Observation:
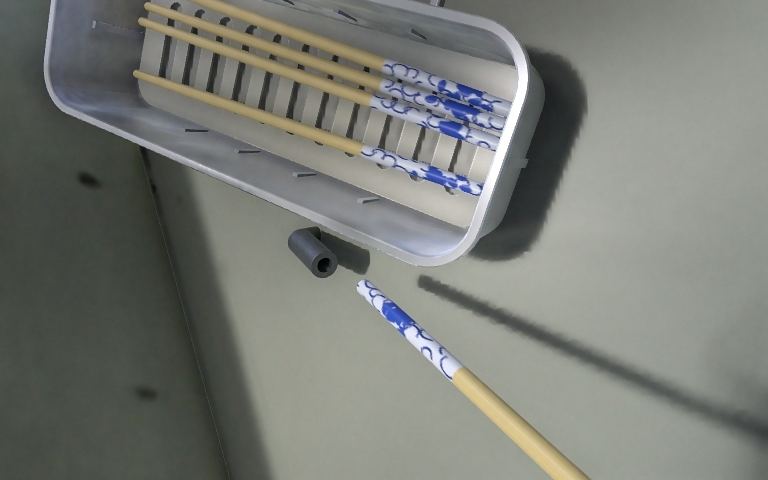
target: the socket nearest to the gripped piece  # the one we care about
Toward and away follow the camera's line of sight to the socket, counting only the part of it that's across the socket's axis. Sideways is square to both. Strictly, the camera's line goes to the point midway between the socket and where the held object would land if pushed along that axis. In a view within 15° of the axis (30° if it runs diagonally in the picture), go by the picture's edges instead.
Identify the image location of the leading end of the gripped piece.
[363, 285]
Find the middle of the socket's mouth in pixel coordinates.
[324, 265]
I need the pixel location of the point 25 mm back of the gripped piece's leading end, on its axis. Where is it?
[389, 310]
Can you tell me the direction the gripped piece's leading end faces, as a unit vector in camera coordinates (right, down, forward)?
[-0.47, -0.34, 0.81]
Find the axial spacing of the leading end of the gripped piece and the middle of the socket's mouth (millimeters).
32.3
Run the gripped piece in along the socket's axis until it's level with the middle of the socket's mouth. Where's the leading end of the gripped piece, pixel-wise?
[334, 259]
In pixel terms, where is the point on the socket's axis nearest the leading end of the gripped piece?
[352, 292]
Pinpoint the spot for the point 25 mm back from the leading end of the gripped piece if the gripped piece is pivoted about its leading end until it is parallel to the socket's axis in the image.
[389, 310]
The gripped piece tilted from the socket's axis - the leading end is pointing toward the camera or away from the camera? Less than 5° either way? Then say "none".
none
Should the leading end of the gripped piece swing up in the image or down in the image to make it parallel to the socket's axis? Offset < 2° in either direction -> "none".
none
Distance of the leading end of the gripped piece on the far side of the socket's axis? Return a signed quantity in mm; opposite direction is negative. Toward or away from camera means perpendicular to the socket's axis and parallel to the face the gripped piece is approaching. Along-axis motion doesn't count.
1.6
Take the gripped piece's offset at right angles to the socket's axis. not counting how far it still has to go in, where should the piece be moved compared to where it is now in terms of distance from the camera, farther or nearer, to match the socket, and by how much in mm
nearer, 1.6 mm
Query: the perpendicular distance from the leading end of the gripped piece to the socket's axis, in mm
5.6
